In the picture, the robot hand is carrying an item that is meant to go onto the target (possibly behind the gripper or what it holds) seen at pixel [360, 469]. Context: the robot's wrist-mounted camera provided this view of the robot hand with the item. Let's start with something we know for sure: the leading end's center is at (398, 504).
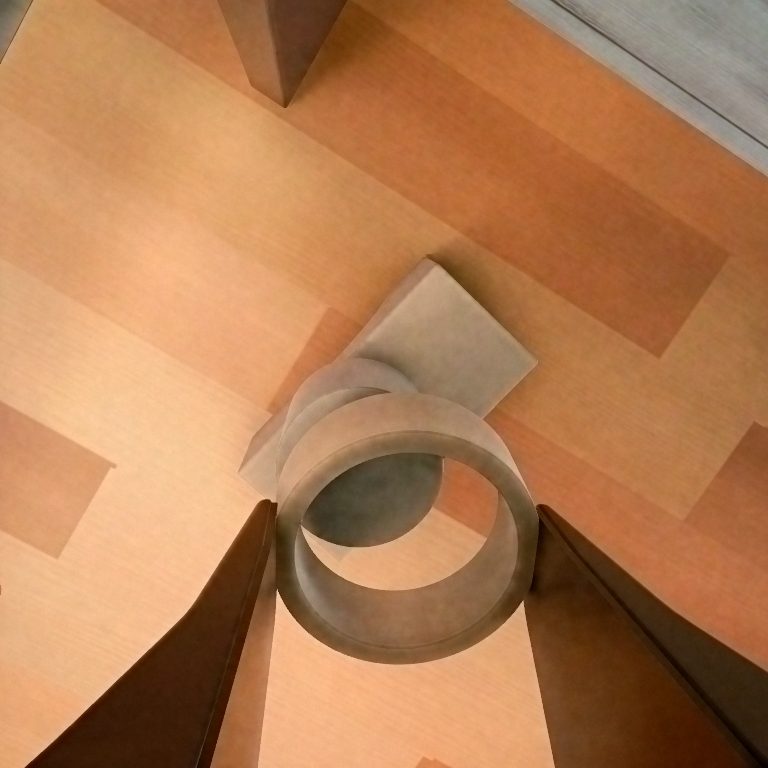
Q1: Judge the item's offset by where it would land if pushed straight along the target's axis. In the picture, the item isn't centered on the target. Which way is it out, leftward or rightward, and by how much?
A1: Rightward, 5.7 mm

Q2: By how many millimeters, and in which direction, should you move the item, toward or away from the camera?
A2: 5.0 mm toward the camera

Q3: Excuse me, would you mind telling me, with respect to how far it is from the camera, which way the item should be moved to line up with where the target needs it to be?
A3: Nearer the camera

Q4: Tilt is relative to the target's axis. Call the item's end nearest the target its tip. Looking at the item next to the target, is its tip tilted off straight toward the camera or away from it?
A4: Its tip is tilted off toward the camera.

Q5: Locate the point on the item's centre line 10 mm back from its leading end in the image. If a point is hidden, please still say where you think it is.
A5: (404, 536)

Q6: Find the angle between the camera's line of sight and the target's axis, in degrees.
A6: 18

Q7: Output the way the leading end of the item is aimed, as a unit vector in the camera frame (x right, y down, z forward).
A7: [-0.07, -0.35, 0.93]

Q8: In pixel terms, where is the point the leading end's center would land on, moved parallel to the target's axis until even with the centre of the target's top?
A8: (396, 492)
